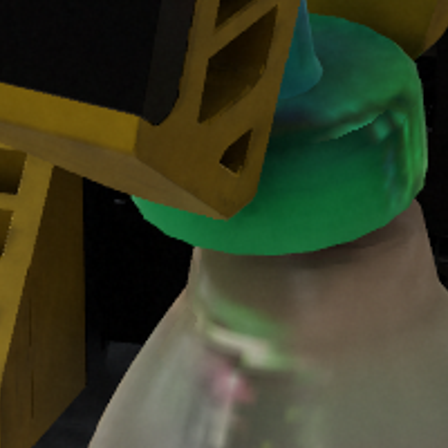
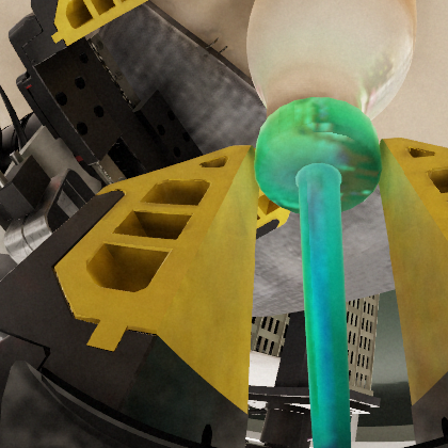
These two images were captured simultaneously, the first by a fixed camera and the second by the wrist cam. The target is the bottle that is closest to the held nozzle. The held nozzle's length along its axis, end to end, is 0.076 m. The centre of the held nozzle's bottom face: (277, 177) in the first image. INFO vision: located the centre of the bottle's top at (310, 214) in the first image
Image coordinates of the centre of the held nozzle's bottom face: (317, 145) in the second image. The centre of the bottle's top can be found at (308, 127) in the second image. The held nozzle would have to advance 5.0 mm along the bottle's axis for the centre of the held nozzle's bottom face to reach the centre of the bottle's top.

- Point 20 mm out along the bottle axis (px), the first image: (305, 41)
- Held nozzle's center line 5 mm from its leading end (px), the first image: (274, 138)
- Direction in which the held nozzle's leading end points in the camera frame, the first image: [0.14, 0.83, 0.54]
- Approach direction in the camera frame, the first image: [0.08, 0.92, 0.39]
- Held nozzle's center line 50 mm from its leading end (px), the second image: (322, 320)
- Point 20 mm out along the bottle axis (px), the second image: (295, 182)
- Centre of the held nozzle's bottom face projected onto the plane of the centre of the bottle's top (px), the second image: (320, 133)
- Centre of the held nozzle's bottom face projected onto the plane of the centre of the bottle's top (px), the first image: (278, 220)
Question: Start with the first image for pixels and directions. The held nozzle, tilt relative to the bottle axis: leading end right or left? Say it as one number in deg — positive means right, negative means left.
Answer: +2
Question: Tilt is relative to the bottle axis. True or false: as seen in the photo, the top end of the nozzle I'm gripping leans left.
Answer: True
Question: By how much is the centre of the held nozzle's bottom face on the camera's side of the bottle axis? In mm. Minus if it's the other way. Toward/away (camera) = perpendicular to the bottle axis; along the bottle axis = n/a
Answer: +1.4
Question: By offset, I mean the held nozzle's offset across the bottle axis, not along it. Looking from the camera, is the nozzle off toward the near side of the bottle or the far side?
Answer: Near side
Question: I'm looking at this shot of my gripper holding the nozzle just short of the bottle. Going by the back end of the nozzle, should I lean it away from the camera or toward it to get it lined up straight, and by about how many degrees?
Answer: Away from the camera, 10°
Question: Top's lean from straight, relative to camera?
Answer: 10° toward the camera.
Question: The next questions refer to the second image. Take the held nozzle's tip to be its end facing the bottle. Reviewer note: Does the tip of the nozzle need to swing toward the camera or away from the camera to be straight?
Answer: The tip needs to swing 6° toward the camera.
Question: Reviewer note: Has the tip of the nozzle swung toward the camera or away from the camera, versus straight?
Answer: The tip has swung 6° away from the camera.
